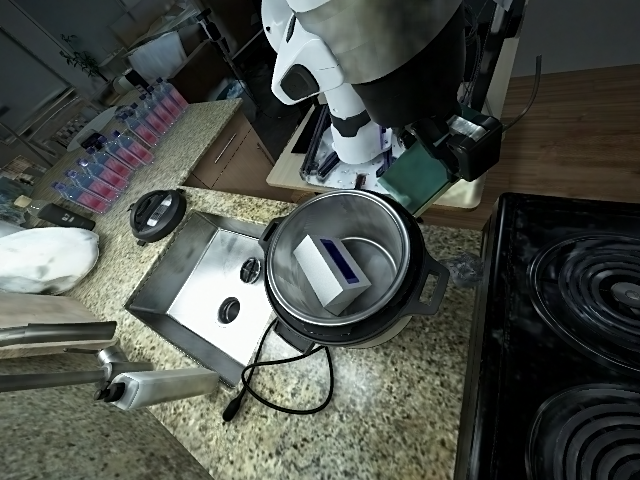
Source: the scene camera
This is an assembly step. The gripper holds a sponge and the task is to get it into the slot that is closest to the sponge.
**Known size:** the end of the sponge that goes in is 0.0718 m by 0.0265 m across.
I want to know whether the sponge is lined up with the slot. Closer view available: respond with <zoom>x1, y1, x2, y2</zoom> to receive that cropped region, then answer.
<zoom>270, 140, 470, 340</zoom>
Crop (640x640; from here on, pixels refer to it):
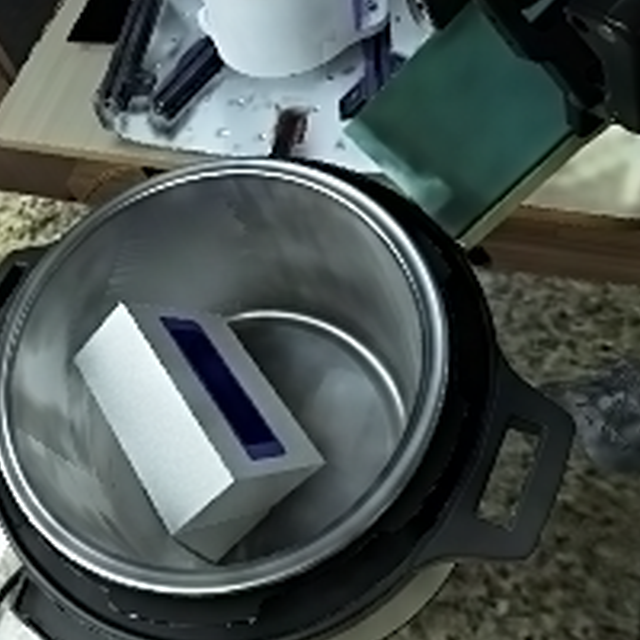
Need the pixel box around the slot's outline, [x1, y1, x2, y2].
[169, 328, 276, 445]
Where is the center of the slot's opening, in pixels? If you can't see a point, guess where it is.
(221, 383)
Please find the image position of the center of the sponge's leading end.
(403, 190)
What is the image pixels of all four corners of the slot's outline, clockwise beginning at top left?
(169, 328), (201, 331), (276, 441), (245, 445)
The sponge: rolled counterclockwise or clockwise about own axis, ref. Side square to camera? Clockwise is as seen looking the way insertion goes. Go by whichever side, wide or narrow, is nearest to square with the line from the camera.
clockwise
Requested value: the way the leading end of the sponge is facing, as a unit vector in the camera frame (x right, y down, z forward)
[-0.63, 0.68, 0.37]
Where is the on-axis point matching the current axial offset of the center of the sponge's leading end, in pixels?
(411, 197)
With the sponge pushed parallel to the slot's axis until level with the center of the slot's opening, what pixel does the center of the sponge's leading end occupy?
(216, 376)
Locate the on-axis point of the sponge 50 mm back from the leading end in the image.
(498, 96)
